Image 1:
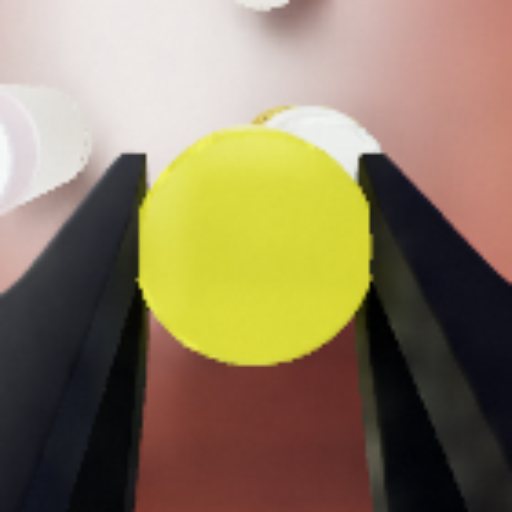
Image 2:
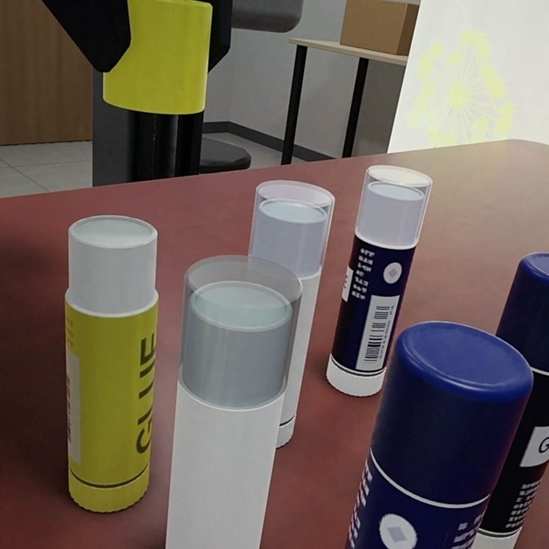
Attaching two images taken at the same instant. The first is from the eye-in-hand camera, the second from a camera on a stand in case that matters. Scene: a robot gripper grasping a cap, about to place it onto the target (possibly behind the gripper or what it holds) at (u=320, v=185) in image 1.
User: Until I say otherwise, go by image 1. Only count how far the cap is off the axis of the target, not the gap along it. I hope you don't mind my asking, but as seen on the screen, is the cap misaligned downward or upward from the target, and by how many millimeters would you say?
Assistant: Downward, 2.0 mm
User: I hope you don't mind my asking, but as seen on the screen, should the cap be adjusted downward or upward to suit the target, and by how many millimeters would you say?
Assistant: Upward, 2.0 mm
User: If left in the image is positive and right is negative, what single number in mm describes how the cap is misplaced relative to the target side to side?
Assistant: +11.6 mm
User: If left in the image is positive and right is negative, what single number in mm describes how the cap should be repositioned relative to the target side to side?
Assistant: -11.6 mm
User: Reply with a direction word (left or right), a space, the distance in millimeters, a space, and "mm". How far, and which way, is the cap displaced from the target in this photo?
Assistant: left 11.6 mm
